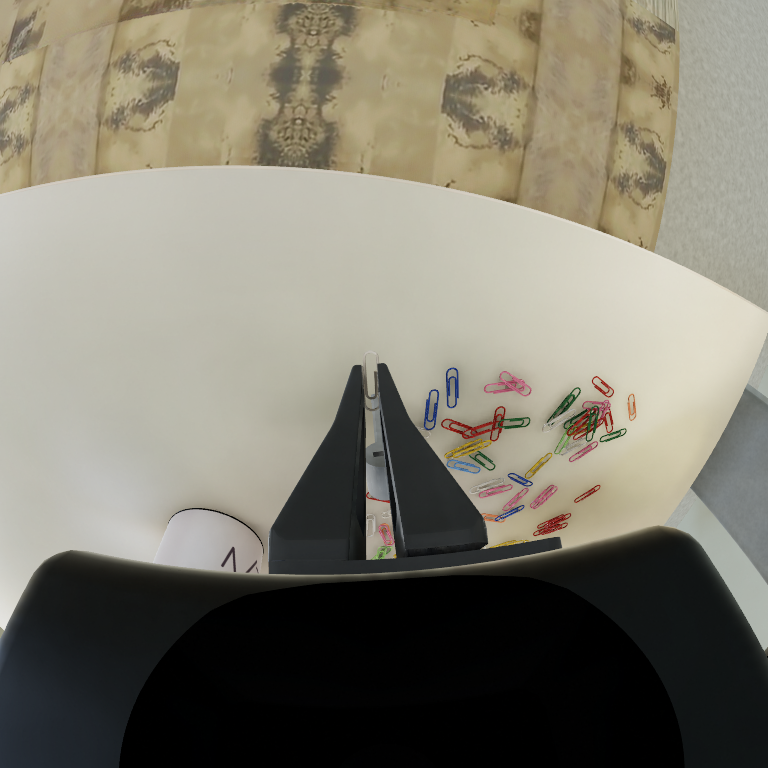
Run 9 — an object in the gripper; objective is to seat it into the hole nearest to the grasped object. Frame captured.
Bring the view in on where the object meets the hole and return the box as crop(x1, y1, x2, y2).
crop(270, 320, 440, 490)
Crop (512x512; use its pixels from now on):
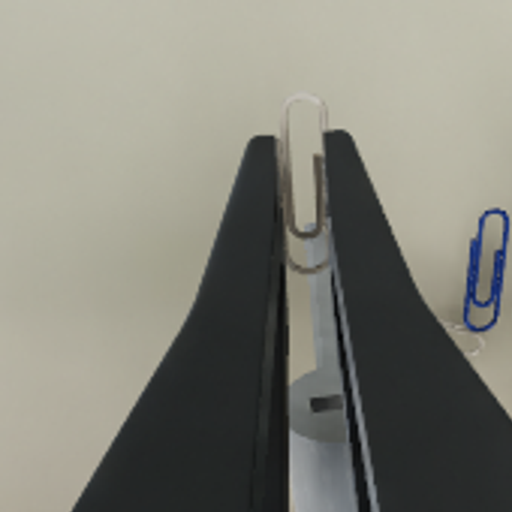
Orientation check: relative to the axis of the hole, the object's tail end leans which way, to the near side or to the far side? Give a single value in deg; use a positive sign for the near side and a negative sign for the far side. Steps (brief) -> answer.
If it were straight, the object would be seen about 57° from end-on
It's seen about 58° from end-on
Its tail end leans 58 - 57 = 1° to the far side, so its leading end points to the near side
Answer: -1
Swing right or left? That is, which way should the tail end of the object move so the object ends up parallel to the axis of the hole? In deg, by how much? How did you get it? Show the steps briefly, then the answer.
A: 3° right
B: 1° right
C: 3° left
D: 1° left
Leading end at (309,274)
20 mm back along its center line: (300,143)
If it were straight, that would be at (292,145)
The difference has a component of 8.2 px right
At about 7.71 px/mm, that's 8.2 / 7.71 = 1.1 mm
Its tail end leans asin(1.1 / 20) = 3° that way, so its leading end points left
Answer: C
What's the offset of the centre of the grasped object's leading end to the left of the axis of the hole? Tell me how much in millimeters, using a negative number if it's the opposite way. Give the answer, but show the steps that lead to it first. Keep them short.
Leading end at (309,274), hole at (340,401)
Gap along the axis ≈ 23.2 mm
Pushed straight in, it lands at (326,403)
Its miss has a component of 14.1 px left
Scale that way ≈ 6.68 px/mm
Offset = 14.1 / 6.68 = 2.1 mm
Answer: 2.1
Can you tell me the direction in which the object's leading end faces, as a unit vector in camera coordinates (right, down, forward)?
[0.04, 0.88, 0.47]
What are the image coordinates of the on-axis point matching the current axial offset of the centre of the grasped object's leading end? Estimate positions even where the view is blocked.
(324,272)
